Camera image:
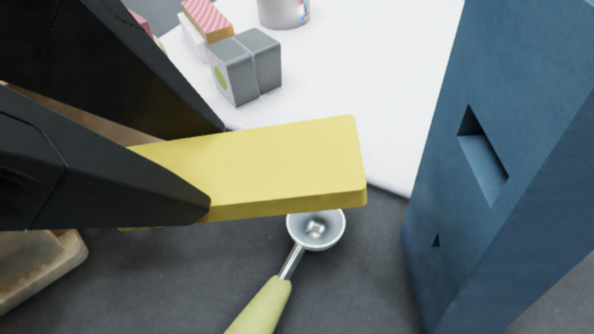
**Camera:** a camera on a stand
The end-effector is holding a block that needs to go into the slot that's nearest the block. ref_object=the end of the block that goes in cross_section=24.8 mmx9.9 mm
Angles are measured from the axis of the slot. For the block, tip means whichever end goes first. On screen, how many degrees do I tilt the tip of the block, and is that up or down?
4°, down

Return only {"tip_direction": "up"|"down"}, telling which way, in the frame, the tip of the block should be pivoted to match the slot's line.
{"tip_direction": "down"}

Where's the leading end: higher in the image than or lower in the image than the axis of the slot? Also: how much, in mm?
Higher, 0.5 mm

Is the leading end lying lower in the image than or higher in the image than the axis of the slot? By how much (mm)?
Higher, 0.5 mm

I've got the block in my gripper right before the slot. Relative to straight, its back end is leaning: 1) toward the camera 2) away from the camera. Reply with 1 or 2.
2

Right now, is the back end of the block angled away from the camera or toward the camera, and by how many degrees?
Away from the camera, 6 degrees

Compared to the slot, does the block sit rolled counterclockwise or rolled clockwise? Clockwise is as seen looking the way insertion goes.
Clockwise
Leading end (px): (361, 158)
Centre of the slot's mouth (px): (478, 153)
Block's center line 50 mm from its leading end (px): (192, 180)
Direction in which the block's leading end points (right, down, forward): [0.98, -0.13, -0.15]
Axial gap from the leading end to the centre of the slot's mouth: 31.8 mm
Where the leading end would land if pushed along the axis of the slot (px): (478, 151)
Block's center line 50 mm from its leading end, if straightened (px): (184, 168)
